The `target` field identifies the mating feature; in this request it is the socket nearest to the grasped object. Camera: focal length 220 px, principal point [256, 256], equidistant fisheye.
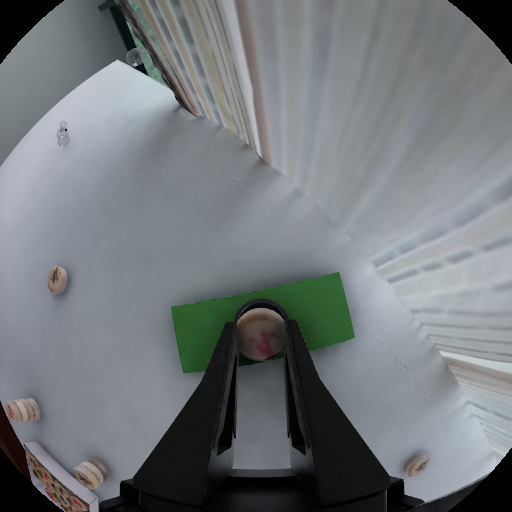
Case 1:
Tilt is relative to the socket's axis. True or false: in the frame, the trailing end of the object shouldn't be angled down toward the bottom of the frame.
True

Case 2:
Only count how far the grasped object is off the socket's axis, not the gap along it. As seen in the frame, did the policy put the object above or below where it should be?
Below
